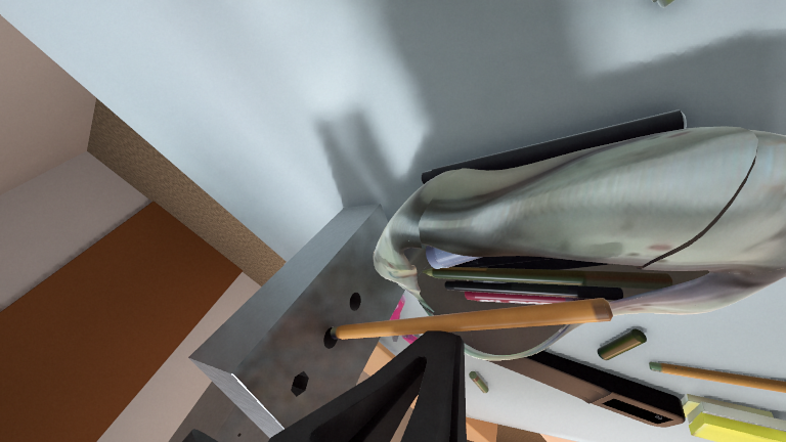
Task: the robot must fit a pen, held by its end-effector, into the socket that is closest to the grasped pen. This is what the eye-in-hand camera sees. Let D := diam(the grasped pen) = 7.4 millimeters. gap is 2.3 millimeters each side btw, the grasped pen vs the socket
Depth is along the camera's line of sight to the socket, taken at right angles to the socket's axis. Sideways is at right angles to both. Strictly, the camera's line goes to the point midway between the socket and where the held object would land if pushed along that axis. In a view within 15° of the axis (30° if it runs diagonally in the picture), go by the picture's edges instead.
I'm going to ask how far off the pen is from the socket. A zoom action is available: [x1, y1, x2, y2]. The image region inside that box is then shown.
[280, 290, 390, 400]
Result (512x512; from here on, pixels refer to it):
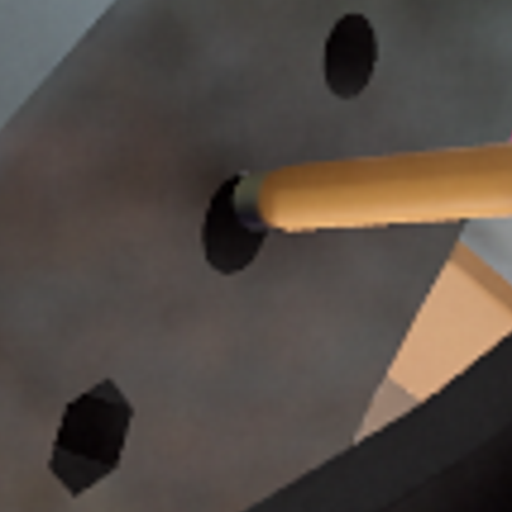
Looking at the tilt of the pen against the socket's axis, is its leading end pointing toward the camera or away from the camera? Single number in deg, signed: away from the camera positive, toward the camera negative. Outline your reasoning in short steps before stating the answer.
Leading end at (247, 201)
30 mm back along its center line: (425, 185)
If it were straight, that would be at (444, 237)
The difference has a component of 22.4 px toward the camera
At about 4.95 px/mm, that's 22.4 / 4.95 = 4.5 mm
Its rear end leans asin(4.5 / 30) = 9° that way, so its leading end points away from the camera
Answer: 9
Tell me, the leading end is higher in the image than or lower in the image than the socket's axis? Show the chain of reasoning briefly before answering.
Leading end at (247, 201), socket at (237, 223)
Gap along the axis ≈ 1.0 mm
Pushed straight in, it lands at (241, 199)
Its miss has a component of 23.6 px up in the image
Scale that way ≈ 8.63 px/mm
Offset = 23.6 / 8.63 = 2.7 mm
Answer: higher
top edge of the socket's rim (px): (249, 172)
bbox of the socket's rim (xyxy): [201, 173, 270, 274]
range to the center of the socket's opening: 18.6 cm
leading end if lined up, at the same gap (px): (242, 224)
